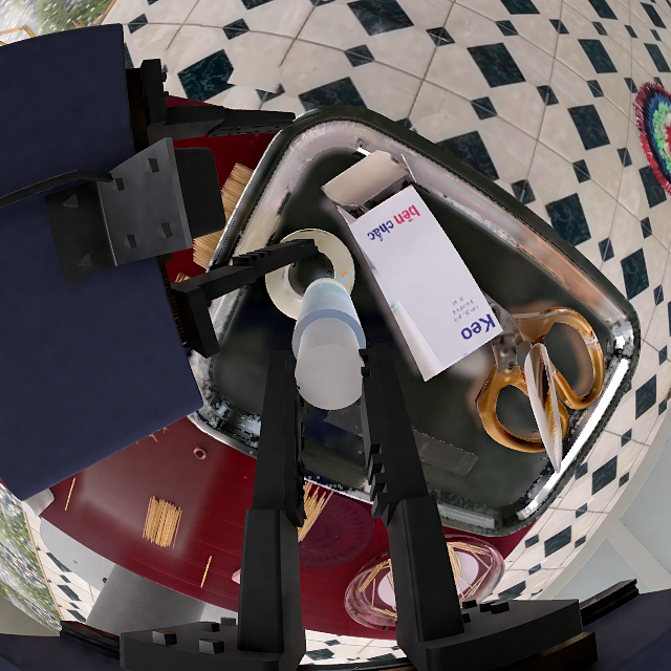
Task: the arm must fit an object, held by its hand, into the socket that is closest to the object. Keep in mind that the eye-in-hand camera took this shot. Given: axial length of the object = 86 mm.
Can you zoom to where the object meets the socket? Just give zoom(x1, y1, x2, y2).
zoom(220, 200, 380, 360)
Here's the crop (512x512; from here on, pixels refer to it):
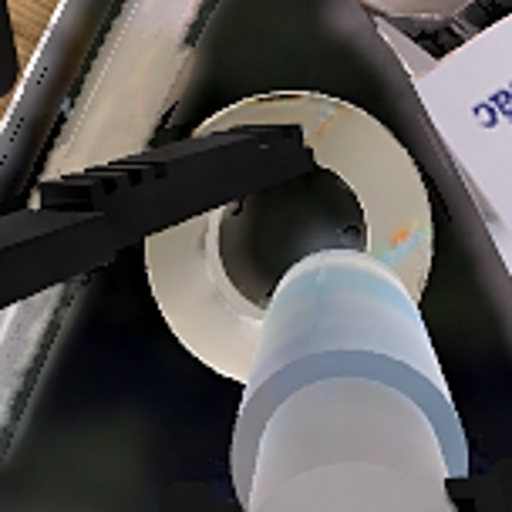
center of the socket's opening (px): (287, 241)
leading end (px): (342, 320)
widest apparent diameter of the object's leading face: 146 px
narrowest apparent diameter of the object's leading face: 139 px
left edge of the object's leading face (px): (268, 321)
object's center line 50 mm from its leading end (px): (346, 422)
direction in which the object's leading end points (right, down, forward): [-0.03, -0.31, 0.95]
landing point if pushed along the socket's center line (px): (341, 306)

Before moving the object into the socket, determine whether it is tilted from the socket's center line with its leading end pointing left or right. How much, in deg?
0°

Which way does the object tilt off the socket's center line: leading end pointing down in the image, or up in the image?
up

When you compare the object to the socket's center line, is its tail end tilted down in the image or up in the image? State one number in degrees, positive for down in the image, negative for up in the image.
5

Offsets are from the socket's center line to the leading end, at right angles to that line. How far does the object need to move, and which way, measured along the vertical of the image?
11 mm toward the top
